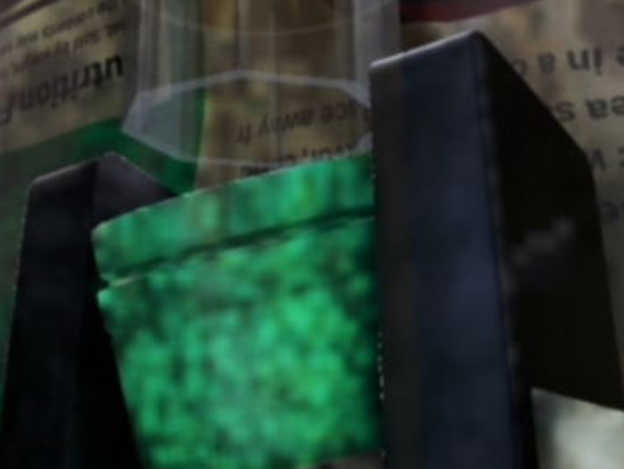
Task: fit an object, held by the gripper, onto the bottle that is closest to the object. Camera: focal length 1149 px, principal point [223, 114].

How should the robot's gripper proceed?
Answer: Swing the object's rear end 14° left and 12° closer to the camera, pivoting on its leading end. Then slide it straight on.
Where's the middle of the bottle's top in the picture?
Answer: [259, 125]
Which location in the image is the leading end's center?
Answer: [261, 191]
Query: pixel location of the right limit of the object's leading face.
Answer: [431, 149]
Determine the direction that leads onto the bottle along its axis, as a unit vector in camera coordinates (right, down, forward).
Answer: [0.01, -0.94, 0.35]
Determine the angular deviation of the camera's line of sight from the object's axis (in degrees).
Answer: 85
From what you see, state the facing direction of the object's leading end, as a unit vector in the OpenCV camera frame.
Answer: [-0.24, -0.96, 0.15]
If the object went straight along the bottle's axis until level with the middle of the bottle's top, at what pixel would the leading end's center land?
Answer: [261, 125]
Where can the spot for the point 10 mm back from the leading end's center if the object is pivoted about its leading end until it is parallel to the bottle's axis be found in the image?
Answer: [262, 331]
